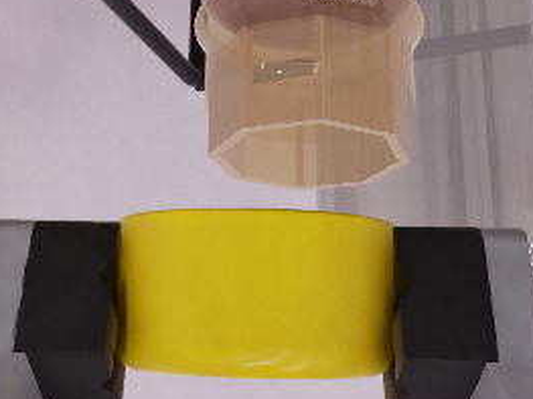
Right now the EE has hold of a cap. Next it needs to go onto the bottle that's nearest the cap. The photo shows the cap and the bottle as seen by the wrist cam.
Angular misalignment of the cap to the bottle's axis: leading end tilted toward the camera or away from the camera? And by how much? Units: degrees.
Toward, 12°

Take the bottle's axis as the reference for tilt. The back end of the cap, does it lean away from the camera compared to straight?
Yes

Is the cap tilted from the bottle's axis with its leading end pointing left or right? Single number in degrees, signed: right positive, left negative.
+1

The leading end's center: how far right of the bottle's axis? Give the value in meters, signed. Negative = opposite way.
-0.006

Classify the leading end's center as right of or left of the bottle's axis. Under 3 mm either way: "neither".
Left

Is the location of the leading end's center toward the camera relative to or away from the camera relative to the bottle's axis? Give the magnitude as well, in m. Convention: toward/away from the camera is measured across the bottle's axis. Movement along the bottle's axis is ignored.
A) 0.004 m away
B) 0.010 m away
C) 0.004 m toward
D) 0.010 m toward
D

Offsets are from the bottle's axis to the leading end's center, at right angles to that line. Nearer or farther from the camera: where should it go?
farther
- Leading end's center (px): (256, 221)
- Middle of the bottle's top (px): (309, 157)
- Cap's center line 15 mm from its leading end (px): (254, 355)
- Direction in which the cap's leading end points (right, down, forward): [0.02, -0.98, 0.18]
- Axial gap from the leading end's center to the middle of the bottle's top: 0.012 m
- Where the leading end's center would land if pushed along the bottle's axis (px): (257, 127)
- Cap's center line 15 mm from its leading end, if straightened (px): (255, 353)
